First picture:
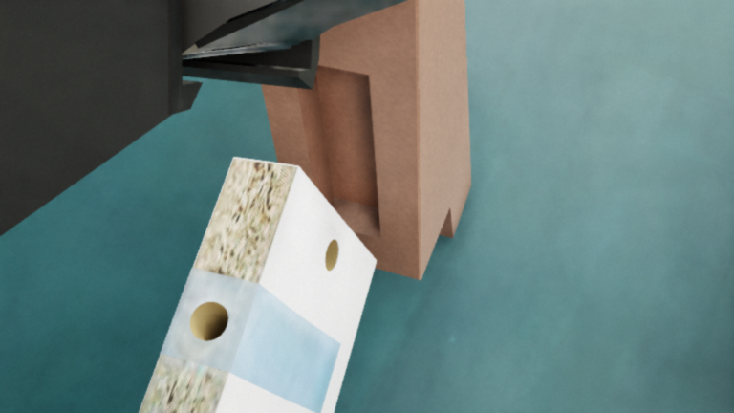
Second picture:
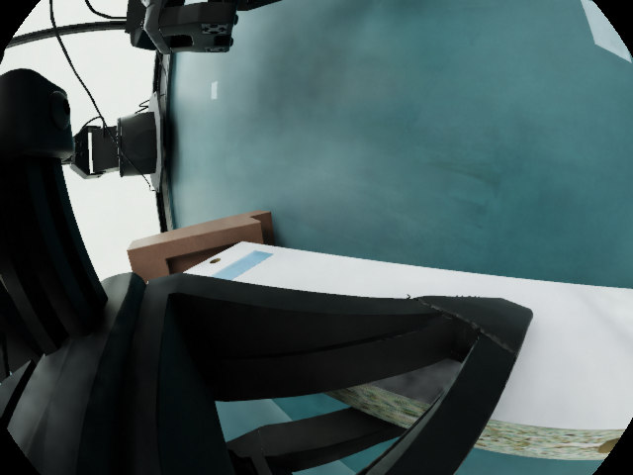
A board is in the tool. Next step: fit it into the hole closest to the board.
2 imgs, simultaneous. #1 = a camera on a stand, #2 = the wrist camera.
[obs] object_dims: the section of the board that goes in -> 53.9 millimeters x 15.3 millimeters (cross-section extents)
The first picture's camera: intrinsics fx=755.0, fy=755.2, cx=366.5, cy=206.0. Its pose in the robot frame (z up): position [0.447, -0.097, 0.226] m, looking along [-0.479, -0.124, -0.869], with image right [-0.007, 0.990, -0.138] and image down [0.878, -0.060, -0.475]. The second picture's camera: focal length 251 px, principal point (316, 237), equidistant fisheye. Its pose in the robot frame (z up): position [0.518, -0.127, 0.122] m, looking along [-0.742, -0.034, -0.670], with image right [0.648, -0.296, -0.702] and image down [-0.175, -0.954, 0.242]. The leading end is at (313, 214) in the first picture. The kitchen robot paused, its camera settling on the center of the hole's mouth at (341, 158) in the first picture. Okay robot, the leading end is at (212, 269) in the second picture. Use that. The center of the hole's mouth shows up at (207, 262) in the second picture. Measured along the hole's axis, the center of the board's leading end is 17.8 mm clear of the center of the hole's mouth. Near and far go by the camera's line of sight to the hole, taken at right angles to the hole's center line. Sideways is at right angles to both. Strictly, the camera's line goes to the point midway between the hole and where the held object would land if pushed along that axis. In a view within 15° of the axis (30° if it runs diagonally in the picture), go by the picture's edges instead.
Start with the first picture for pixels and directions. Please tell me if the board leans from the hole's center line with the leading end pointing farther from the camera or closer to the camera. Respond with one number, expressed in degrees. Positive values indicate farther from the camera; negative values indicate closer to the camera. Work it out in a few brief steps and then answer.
If it were straight, the board would be seen about 56° from end-on
It's seen about 72° from end-on
Its back end leans 72 - 56 = 16° farther from the camera, so its leading end points closer to the camera
=> -16
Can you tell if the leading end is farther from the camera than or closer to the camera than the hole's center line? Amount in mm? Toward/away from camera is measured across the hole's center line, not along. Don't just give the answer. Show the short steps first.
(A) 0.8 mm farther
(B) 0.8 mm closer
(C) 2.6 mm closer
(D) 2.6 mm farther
The first picture: leading end at (313, 214), hole at (341, 158)
The second picture: leading end at (212, 269), hole at (207, 262)
Let g be the gap along the axis, d the offset away from the first picture's camera, and s the offset to the right in the first picture
s ≈ 0.5 mm
In the first picture it looks 14.4 mm out along the axis: 0.78 g + 0.63 d = 14.4
In the second picture it looks 0.9 mm across the axis (right is positive): 0.78 d + 0.62 s = 0.9
Solving: g = 17.9 mm, d = 0.8 mm
=> A
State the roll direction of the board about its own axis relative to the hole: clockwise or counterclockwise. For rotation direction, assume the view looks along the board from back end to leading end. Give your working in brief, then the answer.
Across its leading end, its midline runs from (284, 209) to (343, 218)
Matched to the hole, that would run from (283, 207) to (344, 220)
So it's rolled about 8° counterclockwise
=> counterclockwise
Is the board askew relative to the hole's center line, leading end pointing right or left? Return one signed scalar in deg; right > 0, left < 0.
-10
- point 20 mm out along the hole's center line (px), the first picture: (308, 218)
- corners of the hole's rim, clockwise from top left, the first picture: (292, 59), (368, 74), (381, 239), (319, 223)
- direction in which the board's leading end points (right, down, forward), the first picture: [0.27, -0.90, 0.33]
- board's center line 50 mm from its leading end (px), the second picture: (261, 288)
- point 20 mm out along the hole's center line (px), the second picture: (211, 271)
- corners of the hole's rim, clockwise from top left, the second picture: (164, 258), (243, 240), (247, 264), (171, 283)
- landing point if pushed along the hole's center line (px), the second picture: (208, 261)
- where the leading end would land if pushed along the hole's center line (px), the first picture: (342, 161)
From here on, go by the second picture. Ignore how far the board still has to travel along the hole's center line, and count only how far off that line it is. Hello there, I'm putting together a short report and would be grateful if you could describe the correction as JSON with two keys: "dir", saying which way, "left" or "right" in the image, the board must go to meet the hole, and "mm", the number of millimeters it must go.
{"dir": "left", "mm": 0.9}
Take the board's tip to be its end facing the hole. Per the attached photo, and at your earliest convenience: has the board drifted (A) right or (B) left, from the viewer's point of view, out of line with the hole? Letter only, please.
A
